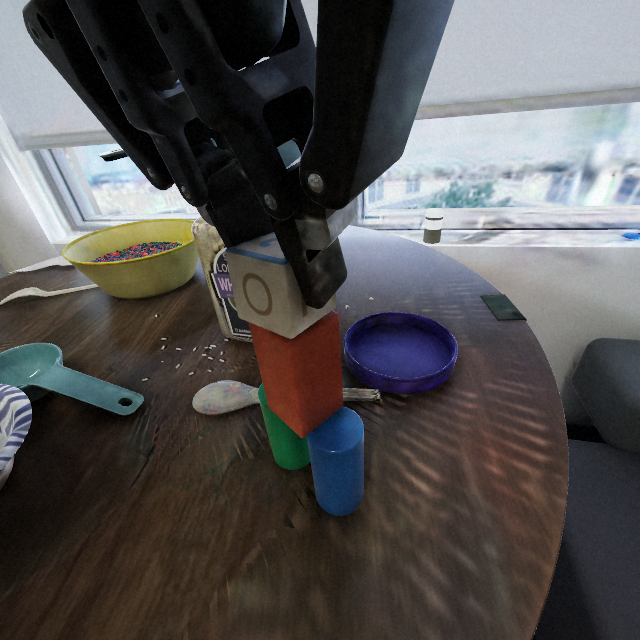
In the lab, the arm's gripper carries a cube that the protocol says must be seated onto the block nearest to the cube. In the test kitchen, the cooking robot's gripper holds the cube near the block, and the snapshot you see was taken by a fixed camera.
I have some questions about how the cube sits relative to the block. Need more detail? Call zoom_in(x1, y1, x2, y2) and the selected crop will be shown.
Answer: zoom_in(200, 220, 400, 420)
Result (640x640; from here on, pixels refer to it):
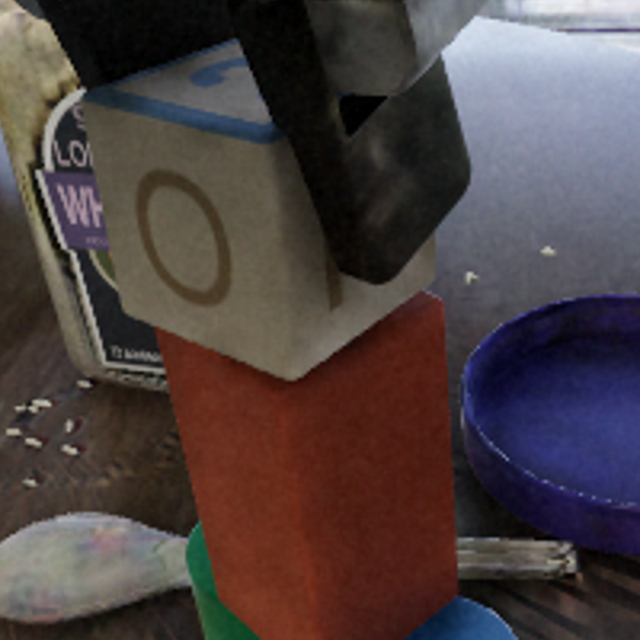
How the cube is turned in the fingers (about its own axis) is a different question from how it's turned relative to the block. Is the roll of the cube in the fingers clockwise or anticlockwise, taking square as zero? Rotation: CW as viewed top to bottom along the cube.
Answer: anticlockwise
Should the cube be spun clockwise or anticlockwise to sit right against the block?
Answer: clockwise
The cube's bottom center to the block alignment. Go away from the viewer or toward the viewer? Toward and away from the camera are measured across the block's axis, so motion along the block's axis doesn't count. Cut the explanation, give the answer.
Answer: away
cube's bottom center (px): (282, 298)
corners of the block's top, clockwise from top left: (145, 309), (311, 229), (448, 296), (275, 396)
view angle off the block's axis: 58°
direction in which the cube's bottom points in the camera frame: [0.05, 0.86, 0.51]
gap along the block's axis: 2.4 mm
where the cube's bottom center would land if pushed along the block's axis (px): (284, 314)
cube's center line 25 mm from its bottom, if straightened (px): (256, 124)
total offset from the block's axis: 2.9 mm
